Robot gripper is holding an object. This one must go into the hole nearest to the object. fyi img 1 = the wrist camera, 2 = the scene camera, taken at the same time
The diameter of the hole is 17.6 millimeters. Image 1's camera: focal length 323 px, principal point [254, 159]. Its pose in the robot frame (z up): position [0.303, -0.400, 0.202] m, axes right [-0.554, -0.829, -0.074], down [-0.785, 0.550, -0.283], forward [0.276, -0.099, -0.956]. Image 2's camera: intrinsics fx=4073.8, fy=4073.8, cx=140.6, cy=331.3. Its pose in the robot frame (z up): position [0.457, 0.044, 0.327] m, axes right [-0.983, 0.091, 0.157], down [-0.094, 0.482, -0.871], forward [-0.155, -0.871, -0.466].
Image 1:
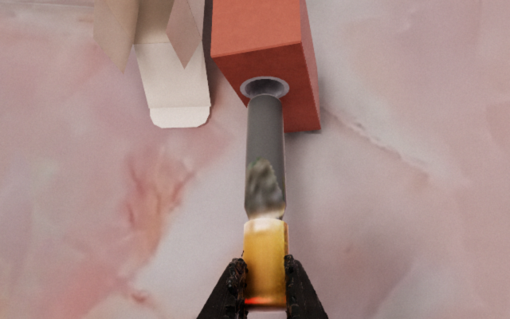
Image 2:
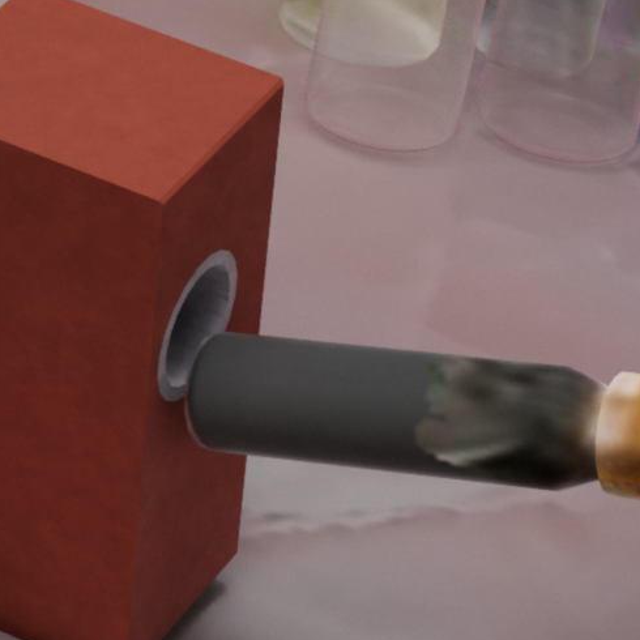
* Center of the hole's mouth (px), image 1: [264, 89]
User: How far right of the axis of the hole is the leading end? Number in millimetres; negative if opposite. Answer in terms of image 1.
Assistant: 0.1
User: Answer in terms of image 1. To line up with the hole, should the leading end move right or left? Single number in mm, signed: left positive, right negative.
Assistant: 0.1
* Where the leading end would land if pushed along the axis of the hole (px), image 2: [186, 380]
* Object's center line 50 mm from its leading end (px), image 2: [552, 428]
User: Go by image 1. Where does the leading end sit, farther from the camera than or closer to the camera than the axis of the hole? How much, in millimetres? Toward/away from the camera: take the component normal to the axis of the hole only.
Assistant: Farther, 8.4 mm
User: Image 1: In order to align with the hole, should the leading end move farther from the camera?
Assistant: No
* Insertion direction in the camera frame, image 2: [-0.87, -0.35, 0.36]
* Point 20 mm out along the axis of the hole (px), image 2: [328, 377]
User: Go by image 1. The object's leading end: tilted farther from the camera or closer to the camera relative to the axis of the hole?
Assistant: Farther
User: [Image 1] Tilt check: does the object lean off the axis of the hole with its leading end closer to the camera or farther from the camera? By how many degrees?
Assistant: Farther, 16 degrees
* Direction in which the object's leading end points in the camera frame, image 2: [-0.88, -0.09, 0.46]
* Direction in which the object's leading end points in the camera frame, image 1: [0.02, -0.84, 0.54]
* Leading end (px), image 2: [210, 390]
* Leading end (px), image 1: [264, 105]
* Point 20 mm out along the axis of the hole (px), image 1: [264, 131]
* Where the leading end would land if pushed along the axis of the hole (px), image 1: [264, 98]
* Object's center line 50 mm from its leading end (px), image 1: [265, 203]
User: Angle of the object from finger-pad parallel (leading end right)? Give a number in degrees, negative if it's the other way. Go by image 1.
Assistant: 0
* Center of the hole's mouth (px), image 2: [197, 325]
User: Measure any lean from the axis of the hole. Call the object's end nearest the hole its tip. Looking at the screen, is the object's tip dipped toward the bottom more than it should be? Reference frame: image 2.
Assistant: Yes
